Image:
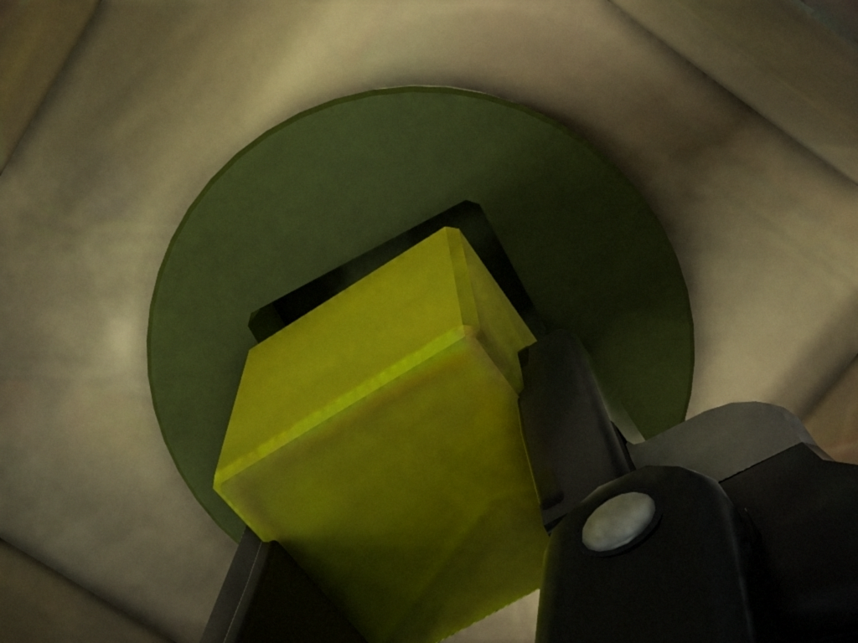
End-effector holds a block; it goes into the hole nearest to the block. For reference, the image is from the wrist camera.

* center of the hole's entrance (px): [420, 368]
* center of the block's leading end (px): [416, 378]
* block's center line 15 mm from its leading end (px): [420, 444]
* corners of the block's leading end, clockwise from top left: [242, 351], [454, 217], [582, 405], [383, 518]
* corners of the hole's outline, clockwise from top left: [242, 317], [476, 193], [593, 418], [368, 528]
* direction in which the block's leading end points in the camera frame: [-0.04, -0.43, 0.90]
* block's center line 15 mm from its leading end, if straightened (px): [413, 420]
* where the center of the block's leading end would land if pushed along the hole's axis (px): [417, 357]

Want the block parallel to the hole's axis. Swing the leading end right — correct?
yes

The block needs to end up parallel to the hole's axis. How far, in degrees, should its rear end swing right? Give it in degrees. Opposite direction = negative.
-4

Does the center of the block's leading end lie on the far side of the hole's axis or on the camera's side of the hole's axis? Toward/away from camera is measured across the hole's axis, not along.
camera's side

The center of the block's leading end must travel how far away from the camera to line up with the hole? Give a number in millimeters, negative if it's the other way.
1.6

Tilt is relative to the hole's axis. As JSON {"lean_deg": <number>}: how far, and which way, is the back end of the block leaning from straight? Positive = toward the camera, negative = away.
{"lean_deg": -11}

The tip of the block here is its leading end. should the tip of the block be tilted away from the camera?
yes

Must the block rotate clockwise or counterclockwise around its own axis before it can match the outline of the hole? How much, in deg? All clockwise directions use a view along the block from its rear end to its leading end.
clockwise, 5 deg

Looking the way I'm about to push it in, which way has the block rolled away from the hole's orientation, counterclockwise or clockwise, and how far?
Counterclockwise, 5°.
